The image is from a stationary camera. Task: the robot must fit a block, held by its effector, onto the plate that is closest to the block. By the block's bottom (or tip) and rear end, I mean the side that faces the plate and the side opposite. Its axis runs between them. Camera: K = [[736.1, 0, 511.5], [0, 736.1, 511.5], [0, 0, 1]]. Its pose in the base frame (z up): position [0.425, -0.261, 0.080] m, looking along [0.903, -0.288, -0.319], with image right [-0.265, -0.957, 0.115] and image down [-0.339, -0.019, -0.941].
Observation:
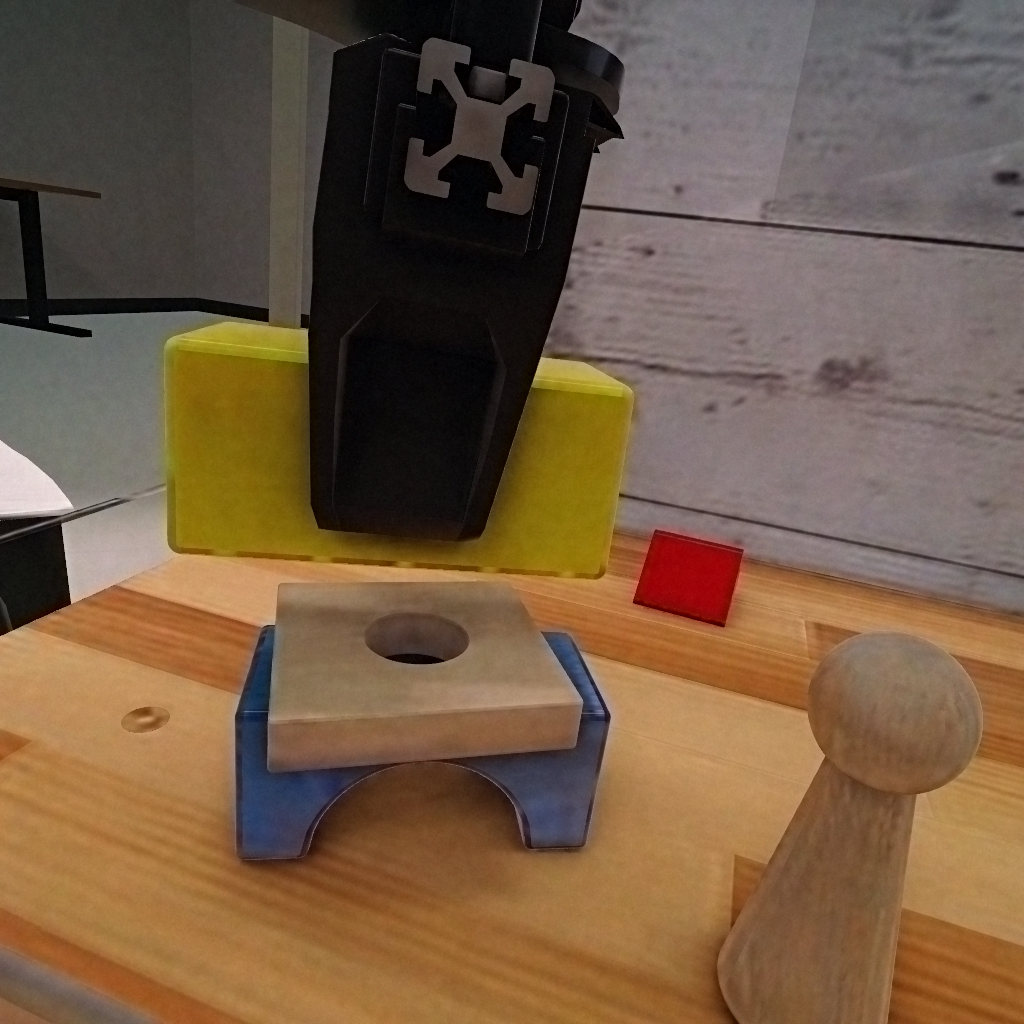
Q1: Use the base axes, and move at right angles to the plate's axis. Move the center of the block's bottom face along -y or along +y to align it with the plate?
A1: -y
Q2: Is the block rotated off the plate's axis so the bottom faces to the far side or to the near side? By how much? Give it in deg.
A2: 1° to the near side
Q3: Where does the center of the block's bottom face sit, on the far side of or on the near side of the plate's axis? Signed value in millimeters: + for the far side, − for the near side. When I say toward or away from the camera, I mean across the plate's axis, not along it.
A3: -2
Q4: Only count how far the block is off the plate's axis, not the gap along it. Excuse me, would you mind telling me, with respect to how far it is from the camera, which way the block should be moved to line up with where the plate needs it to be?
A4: Farther from the camera
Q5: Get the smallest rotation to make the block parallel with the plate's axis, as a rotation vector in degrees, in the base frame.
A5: [-1, -1, 0]
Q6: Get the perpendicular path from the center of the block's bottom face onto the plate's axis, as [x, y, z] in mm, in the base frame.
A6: [1.0, -4.0, 0.0]
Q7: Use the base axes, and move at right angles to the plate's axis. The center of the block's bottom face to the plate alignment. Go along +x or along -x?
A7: +x
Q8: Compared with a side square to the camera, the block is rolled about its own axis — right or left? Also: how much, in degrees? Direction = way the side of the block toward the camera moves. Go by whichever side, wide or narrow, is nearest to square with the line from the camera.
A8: 1° right
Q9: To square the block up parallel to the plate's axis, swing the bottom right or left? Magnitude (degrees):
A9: 1° right
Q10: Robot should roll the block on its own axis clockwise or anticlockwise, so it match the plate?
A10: anticlockwise
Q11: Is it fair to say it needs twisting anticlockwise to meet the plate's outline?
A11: Yes
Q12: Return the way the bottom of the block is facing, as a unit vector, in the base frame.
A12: [-0.02, 0.01, -1.00]
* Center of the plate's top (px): [414, 635]
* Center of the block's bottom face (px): [398, 536]
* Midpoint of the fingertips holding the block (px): [408, 487]
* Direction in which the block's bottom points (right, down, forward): [-0.12, 0.95, 0.30]
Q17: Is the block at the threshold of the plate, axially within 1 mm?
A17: No
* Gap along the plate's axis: 18 mm
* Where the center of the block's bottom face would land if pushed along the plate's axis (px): [391, 638]
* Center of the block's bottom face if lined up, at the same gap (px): [422, 534]
